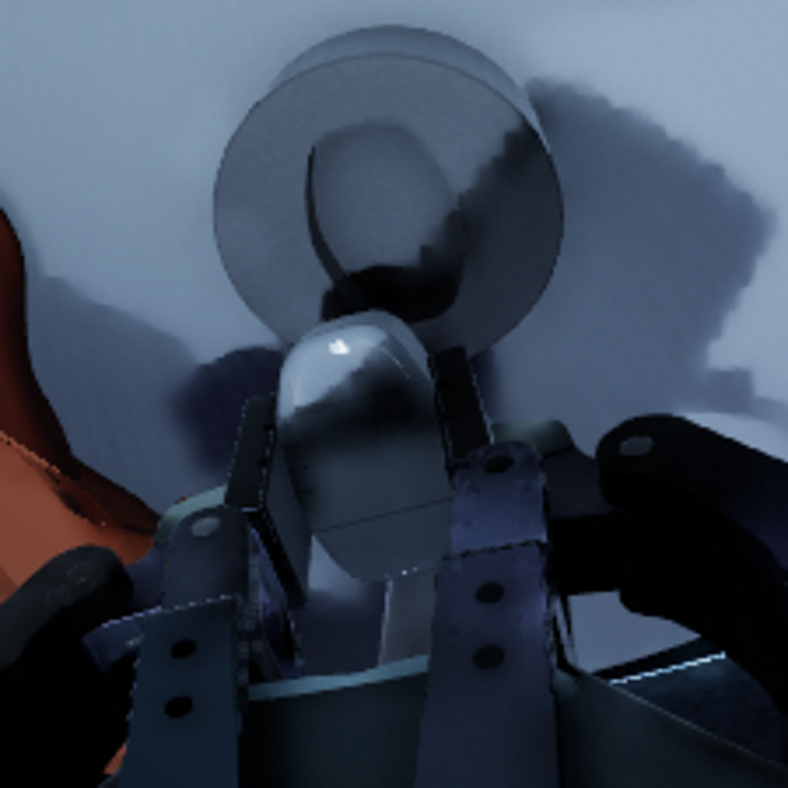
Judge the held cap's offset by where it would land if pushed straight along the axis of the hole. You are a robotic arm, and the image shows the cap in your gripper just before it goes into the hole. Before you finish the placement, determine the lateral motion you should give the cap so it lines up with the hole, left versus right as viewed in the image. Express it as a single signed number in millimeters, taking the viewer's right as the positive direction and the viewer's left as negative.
-4 mm

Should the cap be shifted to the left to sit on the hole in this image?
Yes

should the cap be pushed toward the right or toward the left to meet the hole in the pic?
toward the left

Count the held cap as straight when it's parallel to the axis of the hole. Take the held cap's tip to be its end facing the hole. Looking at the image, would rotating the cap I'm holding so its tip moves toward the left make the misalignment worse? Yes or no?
No

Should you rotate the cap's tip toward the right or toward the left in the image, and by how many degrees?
Toward the left, 3.0°

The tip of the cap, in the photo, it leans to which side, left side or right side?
right

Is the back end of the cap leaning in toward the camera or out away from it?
toward

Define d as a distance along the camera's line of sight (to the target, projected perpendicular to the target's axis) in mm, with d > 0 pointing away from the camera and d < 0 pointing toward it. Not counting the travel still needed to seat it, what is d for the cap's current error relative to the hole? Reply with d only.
27

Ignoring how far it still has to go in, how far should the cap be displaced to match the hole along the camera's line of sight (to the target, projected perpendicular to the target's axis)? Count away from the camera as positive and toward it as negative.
-27 mm
